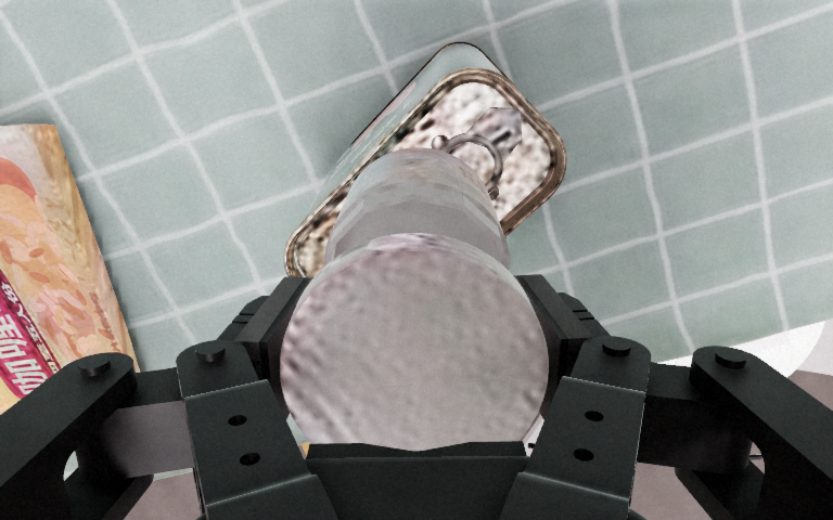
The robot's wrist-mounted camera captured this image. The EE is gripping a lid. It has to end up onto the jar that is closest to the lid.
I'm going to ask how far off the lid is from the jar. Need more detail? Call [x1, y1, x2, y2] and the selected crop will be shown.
[190, 70, 640, 520]
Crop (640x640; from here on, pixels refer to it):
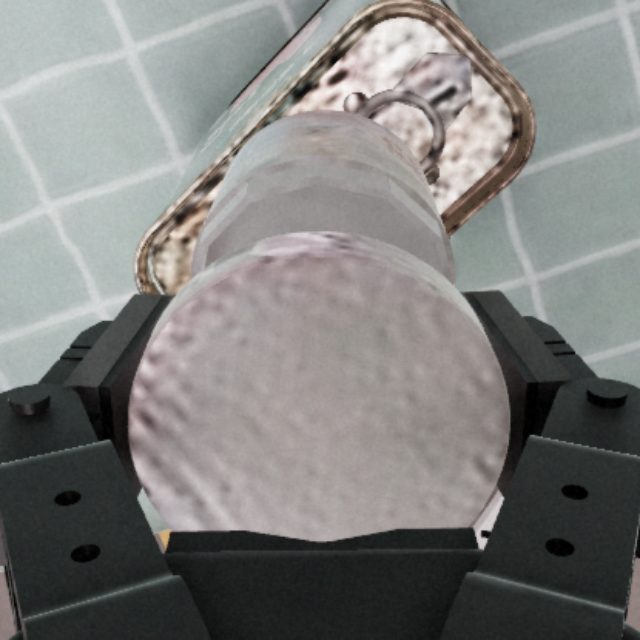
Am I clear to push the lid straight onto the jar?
No. Tilt the lid's rear end 6° away from the camera, pivoting on its leading end. Shift the lid 0.002 m toward the camera. Then slide it straight on.
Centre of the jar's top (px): [322, 304]
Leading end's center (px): [318, 400]
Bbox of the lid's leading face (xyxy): [141, 230, 496, 548]
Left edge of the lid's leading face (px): [140, 396]
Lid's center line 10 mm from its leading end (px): [319, 433]
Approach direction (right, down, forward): [0.02, -0.43, 0.90]
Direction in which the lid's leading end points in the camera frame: [-0.01, -0.34, 0.94]
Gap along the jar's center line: 0.027 m
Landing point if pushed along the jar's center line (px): [321, 315]
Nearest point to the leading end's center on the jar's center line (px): [319, 388]
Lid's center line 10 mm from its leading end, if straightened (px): [317, 439]
